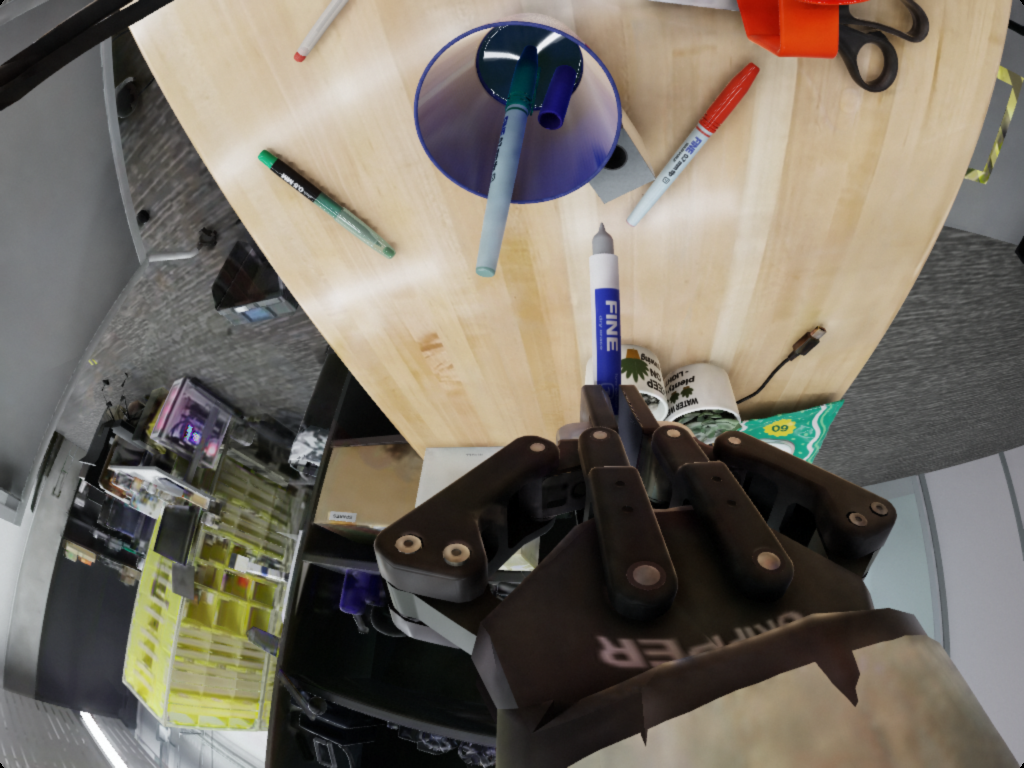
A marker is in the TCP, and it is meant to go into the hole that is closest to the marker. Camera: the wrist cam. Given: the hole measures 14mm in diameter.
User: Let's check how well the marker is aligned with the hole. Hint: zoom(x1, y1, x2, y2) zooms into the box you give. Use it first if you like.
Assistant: zoom(430, 60, 700, 330)
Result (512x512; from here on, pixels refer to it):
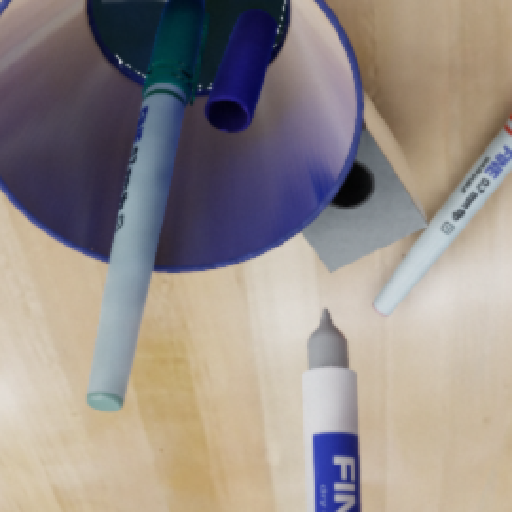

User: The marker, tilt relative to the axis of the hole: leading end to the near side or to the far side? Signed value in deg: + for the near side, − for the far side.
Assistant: 33

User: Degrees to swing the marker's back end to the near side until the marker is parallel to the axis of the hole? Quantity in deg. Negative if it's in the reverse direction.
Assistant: 33

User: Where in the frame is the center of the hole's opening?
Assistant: (345, 184)

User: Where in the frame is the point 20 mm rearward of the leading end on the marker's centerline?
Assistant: (329, 397)

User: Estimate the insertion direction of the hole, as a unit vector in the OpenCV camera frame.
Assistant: [0.09, -0.83, 0.55]

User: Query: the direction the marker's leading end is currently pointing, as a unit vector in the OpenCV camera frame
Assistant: [0.00, -1.00, 0.00]

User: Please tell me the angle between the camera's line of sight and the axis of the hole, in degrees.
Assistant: 27°

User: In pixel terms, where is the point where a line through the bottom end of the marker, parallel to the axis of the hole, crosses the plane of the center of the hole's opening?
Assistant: (310, 185)

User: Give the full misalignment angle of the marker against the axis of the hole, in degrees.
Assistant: 34°
